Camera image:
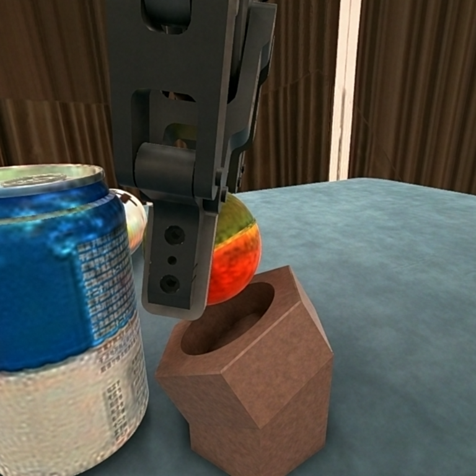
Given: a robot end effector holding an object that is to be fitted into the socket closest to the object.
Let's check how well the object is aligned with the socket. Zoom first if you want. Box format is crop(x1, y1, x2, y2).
crop(130, 220, 310, 400)
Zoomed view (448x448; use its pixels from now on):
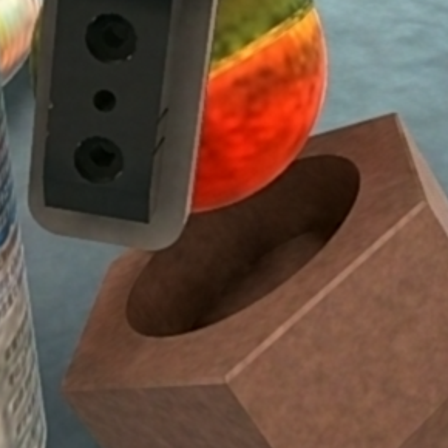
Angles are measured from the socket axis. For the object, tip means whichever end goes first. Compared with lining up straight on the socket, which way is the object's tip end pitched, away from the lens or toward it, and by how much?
Toward the lens, 3°
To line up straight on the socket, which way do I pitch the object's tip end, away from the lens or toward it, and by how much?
Away from the lens, 3°
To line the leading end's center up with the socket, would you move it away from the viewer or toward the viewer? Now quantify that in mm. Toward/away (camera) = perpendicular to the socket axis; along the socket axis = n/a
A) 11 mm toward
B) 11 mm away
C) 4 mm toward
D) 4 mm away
C
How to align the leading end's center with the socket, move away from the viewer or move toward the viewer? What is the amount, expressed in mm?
Toward, 4 mm
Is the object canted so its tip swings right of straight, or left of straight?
Left
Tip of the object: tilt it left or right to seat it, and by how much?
Right by 5°
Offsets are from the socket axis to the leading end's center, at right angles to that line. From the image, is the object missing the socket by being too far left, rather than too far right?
No
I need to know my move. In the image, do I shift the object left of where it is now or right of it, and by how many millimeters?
Left of it, 5 mm
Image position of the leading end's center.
(246, 189)
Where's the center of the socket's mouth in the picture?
(241, 237)
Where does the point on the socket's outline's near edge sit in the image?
(273, 290)
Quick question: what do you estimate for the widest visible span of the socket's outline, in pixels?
278 px
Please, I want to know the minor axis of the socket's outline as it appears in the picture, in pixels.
107 px
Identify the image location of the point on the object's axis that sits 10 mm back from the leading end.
(220, 139)
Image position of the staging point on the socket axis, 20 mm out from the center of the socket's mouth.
(178, 141)
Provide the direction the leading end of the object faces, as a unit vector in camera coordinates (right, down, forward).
[0.44, 0.88, 0.15]
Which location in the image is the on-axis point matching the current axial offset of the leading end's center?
(225, 212)
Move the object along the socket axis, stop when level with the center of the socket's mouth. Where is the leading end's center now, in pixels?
(262, 213)
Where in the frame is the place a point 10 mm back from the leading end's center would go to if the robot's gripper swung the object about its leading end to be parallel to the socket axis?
(216, 142)
